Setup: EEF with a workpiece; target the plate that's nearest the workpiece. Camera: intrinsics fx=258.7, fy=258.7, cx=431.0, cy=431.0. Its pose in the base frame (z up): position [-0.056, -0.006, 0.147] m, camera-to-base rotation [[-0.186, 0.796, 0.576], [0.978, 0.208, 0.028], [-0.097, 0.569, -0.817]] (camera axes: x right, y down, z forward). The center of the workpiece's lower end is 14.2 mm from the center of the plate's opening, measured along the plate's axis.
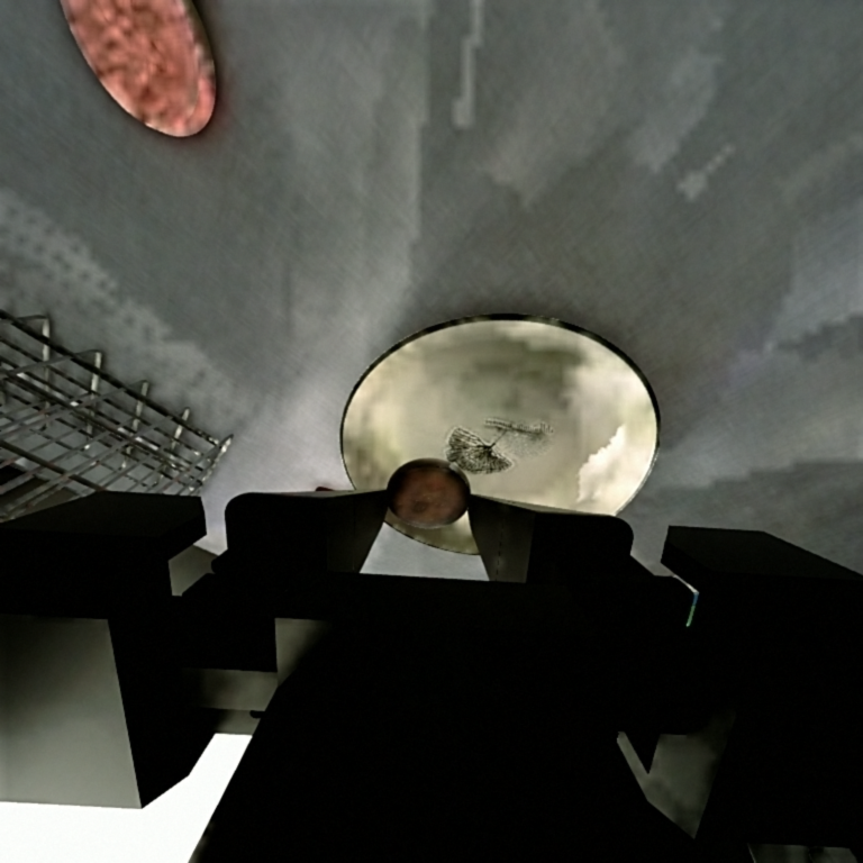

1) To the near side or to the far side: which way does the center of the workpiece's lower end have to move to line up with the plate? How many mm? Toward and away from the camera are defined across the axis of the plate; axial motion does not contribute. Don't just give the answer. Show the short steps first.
Leading end at (428, 490), plate at (485, 474)
Gap along the axis ≈ 14.2 mm
Pushed straight in, it lands at (431, 472)
Its miss has a component of 0.5 px to the far side
Scale that way ≈ 1.21 px/mm
Offset = 0.5 / 1.21 = 0.4 mm
Final answer: 0.4 mm to the near side
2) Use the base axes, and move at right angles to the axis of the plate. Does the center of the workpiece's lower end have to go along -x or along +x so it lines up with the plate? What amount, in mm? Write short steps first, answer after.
Move right ≈ 32.6 mm, along [-0.23, 0.97, 0.00]
Move to the far side ≈ -0.4 mm, along [0.97, 0.23, 0.00]
x: 32.6 × -0.23 + -0.4 × 0.97 = -7.9 mm
Final answer: 7.9 mm -x
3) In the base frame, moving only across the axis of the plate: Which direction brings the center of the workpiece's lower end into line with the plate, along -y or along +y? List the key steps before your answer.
Move right ≈ 32.6 mm, along [-0.23, 0.97, 0.00]
Move to the far side ≈ -0.4 mm, along [0.97, 0.23, 0.00]
y: 32.6 × 0.97 + -0.4 × 0.23 = 31.5 mm
Final answer: +y
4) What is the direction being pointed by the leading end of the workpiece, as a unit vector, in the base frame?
[0.14, -0.05, -0.99]
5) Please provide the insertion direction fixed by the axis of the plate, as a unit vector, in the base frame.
[0.00, 0.00, -1.00]
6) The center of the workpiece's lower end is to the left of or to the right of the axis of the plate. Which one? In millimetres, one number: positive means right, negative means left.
-32.6
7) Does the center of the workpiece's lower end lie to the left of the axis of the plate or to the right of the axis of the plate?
left
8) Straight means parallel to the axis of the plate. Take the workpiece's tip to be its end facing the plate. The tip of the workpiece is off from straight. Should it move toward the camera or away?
toward
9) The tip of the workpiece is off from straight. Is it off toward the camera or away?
away
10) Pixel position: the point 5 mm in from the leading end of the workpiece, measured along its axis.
(428, 496)
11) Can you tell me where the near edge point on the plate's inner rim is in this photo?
(501, 319)
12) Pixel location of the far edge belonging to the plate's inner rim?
(477, 554)
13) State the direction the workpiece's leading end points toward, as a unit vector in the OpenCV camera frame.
[0.02, -0.46, 0.89]
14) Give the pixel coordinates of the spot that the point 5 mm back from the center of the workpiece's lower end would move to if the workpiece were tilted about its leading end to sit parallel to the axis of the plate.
(427, 496)
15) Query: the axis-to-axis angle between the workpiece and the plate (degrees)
9
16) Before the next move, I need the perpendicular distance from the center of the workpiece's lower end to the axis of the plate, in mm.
32.6
